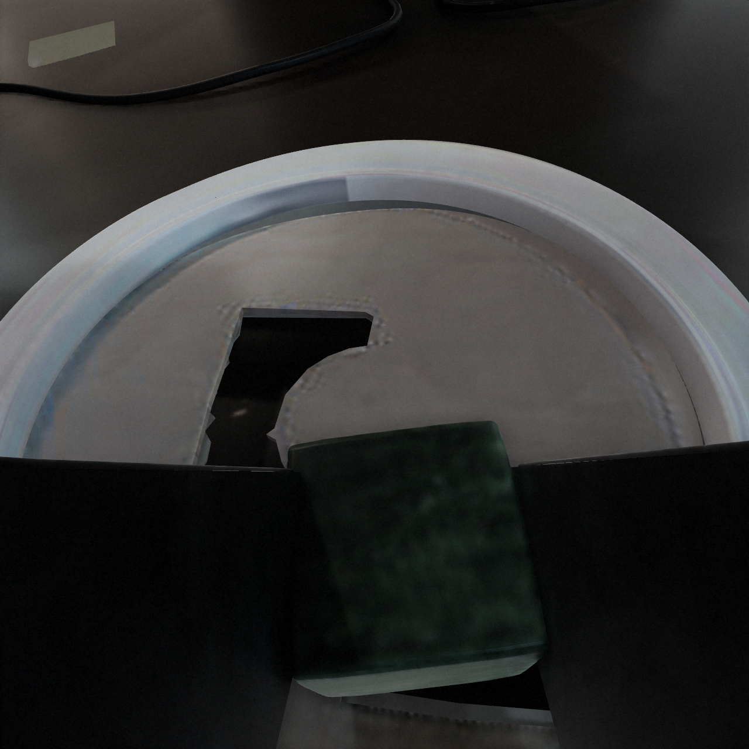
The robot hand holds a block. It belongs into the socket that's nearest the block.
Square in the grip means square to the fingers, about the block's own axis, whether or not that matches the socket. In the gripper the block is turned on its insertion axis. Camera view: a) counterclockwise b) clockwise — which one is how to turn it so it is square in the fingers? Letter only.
b
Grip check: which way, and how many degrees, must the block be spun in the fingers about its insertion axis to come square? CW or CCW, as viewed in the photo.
CW 6°
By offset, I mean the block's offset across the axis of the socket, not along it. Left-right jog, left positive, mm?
-7.6 mm
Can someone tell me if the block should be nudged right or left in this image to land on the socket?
It should be nudged right.
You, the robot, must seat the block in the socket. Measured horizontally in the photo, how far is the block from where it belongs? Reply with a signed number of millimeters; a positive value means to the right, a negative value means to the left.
-7.6 mm
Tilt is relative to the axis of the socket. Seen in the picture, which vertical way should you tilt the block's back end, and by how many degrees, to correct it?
Up, 2°
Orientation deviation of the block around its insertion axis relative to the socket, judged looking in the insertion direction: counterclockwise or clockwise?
counterclockwise
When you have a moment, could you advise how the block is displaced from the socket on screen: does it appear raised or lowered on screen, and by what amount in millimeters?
Raised, 1.0 mm
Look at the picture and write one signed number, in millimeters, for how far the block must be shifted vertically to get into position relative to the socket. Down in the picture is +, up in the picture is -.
+1.0 mm
